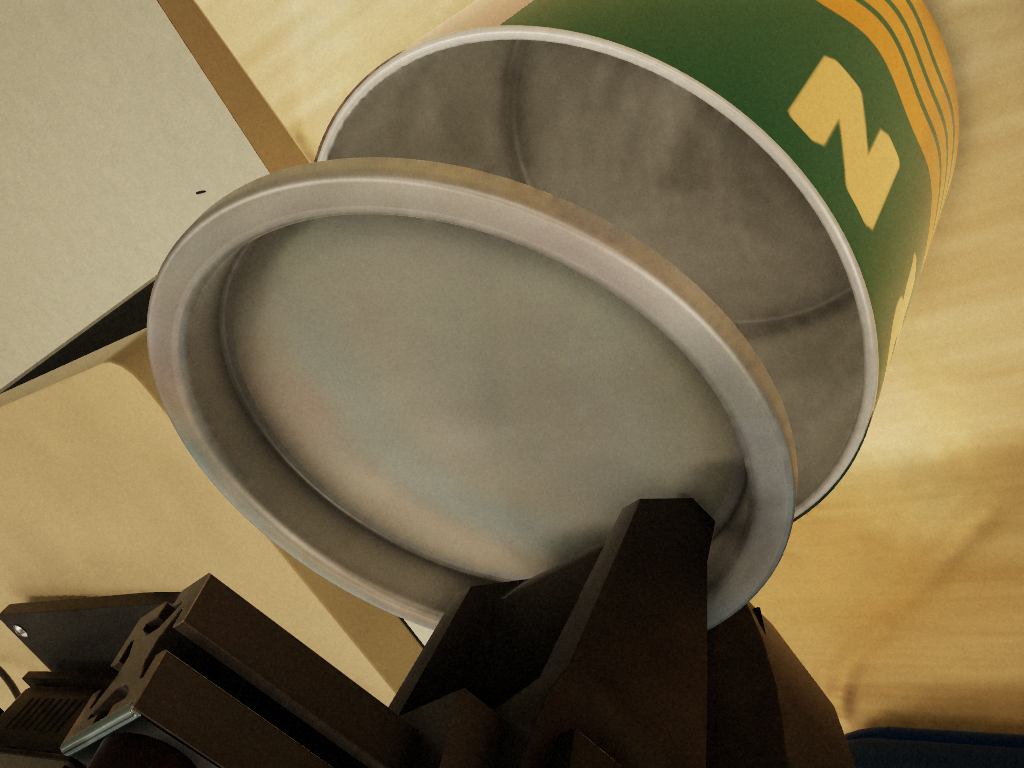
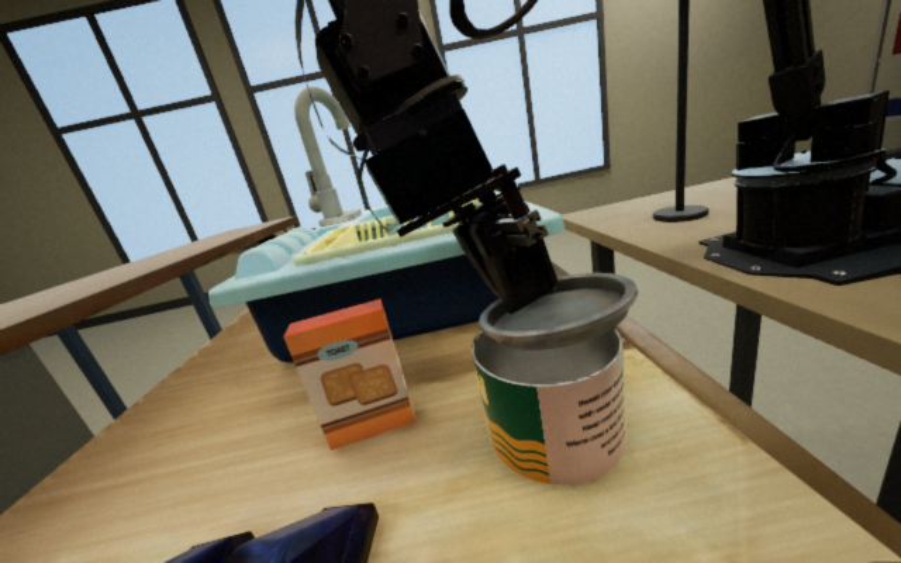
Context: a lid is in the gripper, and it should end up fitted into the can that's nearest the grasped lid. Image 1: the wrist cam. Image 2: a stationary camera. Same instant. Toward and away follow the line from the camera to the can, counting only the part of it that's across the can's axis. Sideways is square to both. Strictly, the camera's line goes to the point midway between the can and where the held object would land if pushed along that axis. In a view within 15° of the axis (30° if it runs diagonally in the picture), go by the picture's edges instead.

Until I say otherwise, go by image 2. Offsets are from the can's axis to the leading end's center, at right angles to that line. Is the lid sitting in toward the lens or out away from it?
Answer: out
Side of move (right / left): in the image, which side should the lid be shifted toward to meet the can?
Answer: Left
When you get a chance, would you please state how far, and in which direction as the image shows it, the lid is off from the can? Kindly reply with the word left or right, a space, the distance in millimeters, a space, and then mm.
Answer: right 7.2 mm
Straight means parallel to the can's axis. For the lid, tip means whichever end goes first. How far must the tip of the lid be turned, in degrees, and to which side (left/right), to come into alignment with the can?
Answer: 8 degrees, left
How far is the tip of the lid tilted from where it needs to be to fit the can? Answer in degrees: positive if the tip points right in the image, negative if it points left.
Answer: +8°
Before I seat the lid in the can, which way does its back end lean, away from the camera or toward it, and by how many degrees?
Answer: Away from the camera, by 6 degrees.
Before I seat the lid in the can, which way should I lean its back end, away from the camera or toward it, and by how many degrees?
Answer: Toward the camera, by 6 degrees.
